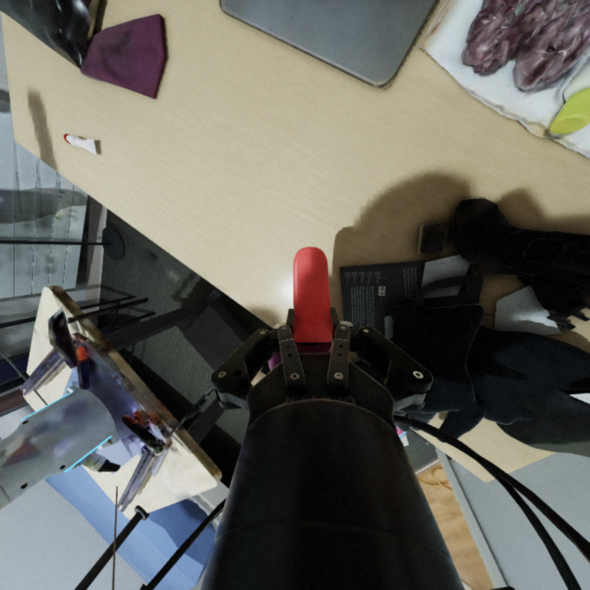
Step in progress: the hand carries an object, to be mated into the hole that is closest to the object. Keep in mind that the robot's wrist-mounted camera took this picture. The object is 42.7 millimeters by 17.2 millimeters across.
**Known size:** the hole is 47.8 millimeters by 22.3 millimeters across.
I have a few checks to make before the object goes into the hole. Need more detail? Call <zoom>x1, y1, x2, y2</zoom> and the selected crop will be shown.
<zoom>230, 220, 370, 360</zoom>
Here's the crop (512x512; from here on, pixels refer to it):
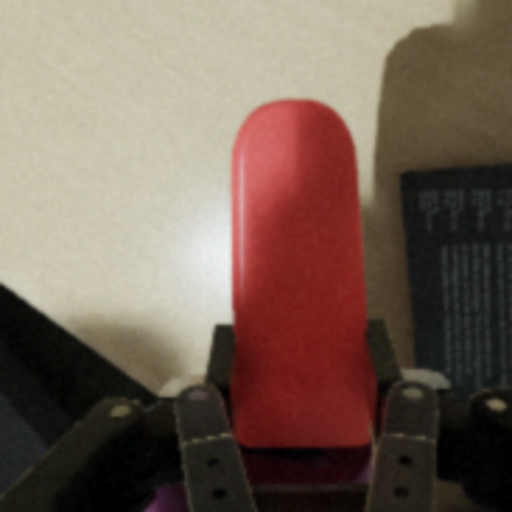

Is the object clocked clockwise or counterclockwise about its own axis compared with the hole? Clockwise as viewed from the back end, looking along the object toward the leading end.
counterclockwise

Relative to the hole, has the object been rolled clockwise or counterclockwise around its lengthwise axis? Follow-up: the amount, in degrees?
counterclockwise, 13°

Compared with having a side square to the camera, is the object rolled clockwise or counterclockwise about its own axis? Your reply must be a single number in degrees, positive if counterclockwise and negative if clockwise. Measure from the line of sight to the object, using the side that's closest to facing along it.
0

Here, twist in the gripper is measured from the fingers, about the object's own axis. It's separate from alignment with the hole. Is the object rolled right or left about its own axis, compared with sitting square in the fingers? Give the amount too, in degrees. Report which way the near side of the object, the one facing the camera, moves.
left, 1°

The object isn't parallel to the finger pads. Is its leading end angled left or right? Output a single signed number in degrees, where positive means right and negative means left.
0

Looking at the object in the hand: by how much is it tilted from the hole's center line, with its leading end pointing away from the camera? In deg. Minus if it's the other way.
+4

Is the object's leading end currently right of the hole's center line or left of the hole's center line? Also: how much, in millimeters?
right, 16.2 mm

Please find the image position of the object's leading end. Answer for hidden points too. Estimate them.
(302, 432)

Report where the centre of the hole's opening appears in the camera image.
(254, 435)

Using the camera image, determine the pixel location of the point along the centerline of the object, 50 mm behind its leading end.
(298, 290)

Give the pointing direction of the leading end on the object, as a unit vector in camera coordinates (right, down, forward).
[0.06, 0.94, 0.32]

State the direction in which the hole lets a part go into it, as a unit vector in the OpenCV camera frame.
[0.03, 0.97, 0.25]

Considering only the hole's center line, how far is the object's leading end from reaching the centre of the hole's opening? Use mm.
3.2 mm

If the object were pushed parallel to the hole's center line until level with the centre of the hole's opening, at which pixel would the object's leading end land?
(302, 441)

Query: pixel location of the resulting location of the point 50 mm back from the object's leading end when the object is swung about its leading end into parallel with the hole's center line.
(302, 286)
